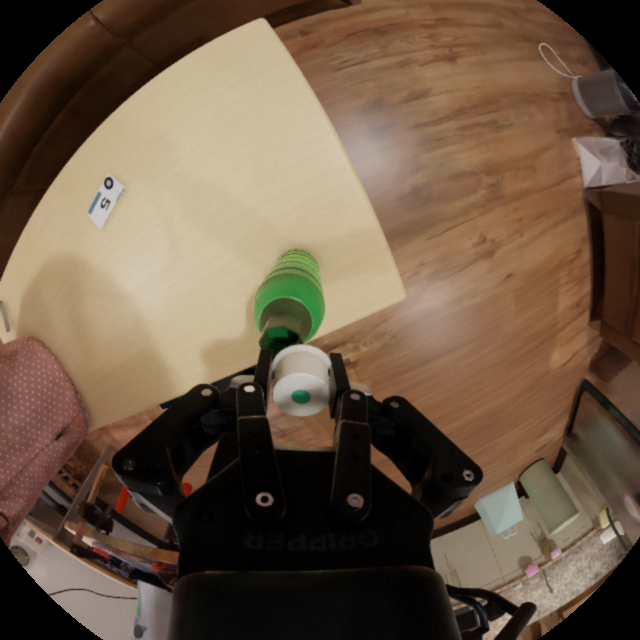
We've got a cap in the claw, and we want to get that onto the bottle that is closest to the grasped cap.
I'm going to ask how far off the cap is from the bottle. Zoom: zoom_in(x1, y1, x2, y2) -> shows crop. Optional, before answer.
zoom_in(250, 290, 390, 430)
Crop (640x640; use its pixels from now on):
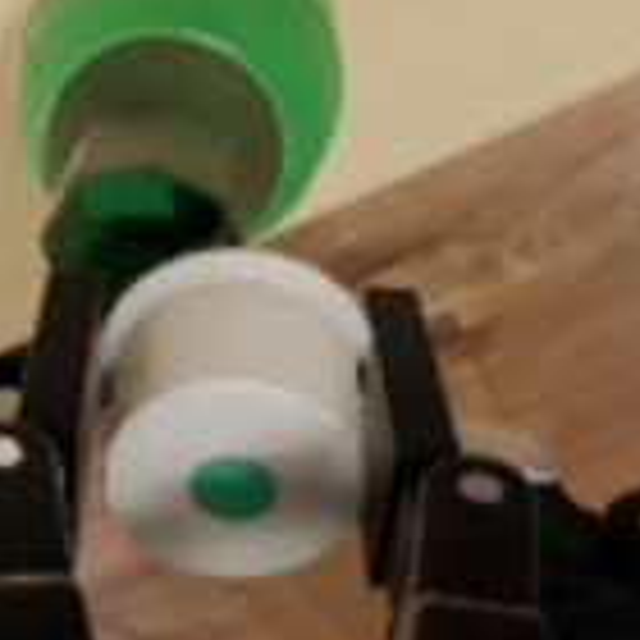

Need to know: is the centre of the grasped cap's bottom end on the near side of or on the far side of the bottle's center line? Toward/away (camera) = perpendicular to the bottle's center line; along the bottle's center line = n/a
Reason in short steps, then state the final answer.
Leading end at (237, 366), bottle at (142, 253)
Gap along the axis ≈ 18.1 mm
Pushed straight on, it lands at (241, 293)
Its miss has a component of 26.5 px to the far side
Scale that way ≈ 6.18 px/mm
Offset = 26.5 / 6.18 = 4.3 mm
Answer: Far side

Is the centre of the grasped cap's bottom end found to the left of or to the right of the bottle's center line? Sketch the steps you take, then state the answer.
Leading end at (237, 366), bottle at (142, 253)
Gap along the axis ≈ 18.1 mm
Pushed straight on, it lands at (241, 293)
Its miss has a component of 103.7 px right
Scale that way ≈ 7.17 px/mm
Offset = 103.7 / 7.17 = 14.5 mm
Answer: Right

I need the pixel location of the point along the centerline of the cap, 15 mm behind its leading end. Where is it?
(234, 441)

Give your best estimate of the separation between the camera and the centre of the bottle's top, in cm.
16.9 cm

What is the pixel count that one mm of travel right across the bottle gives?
7.2
